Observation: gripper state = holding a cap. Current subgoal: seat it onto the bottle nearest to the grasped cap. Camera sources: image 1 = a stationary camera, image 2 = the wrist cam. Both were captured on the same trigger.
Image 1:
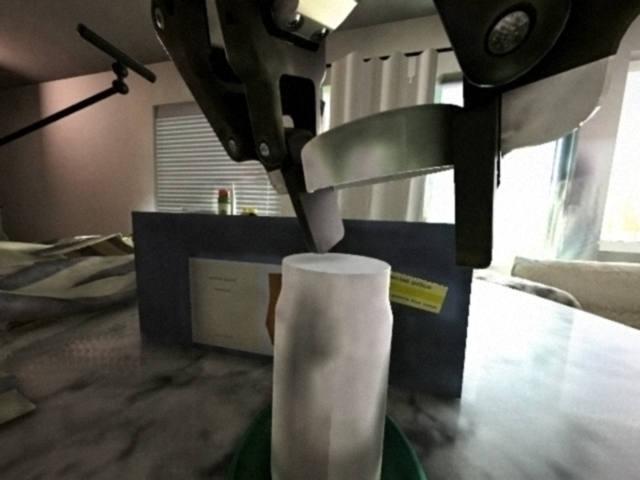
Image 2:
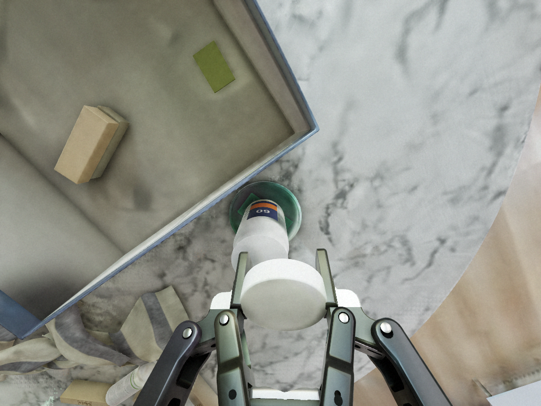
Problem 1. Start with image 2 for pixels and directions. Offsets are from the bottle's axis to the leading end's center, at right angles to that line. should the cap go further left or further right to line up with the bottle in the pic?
further left

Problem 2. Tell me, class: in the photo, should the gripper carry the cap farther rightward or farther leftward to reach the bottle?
It should carry it farther leftward.

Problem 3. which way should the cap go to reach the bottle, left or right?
left

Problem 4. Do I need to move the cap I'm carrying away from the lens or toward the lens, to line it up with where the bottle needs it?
I need to move it away from the lens.

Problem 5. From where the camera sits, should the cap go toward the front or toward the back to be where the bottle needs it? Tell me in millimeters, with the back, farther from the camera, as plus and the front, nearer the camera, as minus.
+1 mm

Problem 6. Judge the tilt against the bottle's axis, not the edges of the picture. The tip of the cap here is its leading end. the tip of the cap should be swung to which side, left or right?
left

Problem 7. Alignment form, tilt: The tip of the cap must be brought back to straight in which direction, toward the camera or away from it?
The tip must be brought back 13° away from the camera.

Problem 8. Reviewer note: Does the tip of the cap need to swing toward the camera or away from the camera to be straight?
The tip needs to swing 13° away from the camera.
